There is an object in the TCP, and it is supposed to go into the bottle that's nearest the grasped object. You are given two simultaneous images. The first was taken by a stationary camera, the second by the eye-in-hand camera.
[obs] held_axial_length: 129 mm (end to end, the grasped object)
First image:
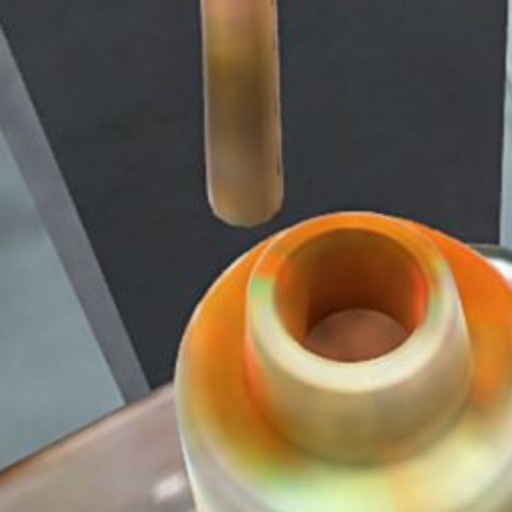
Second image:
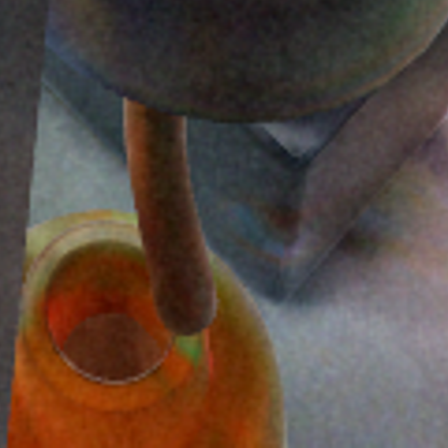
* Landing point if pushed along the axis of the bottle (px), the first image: [263, 269]
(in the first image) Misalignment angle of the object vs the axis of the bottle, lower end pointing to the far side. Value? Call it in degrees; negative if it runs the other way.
-4.5
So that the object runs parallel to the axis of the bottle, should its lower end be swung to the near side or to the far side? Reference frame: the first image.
Far side
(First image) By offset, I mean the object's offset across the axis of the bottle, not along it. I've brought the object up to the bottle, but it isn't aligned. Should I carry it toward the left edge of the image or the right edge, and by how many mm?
The right edge, 8.0 mm
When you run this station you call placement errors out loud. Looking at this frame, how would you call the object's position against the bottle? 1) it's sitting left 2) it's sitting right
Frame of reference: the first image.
1
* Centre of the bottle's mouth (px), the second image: [111, 309]
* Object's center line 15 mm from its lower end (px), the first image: [226, 100]
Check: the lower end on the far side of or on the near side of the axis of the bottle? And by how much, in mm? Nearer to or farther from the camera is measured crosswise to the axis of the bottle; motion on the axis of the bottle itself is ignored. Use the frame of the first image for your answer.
Far side, 4.5 mm
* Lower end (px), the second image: [184, 303]
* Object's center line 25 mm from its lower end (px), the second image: [188, 206]
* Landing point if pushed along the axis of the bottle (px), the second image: [182, 358]
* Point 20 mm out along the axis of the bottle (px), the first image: [335, 189]
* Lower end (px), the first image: [247, 202]
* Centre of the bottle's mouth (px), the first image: [349, 295]
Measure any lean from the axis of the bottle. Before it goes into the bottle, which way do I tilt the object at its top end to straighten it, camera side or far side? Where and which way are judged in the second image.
Far side
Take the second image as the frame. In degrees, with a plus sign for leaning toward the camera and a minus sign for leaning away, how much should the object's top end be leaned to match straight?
-4.5°
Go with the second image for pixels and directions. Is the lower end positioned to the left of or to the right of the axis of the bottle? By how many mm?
Right, 8.0 mm
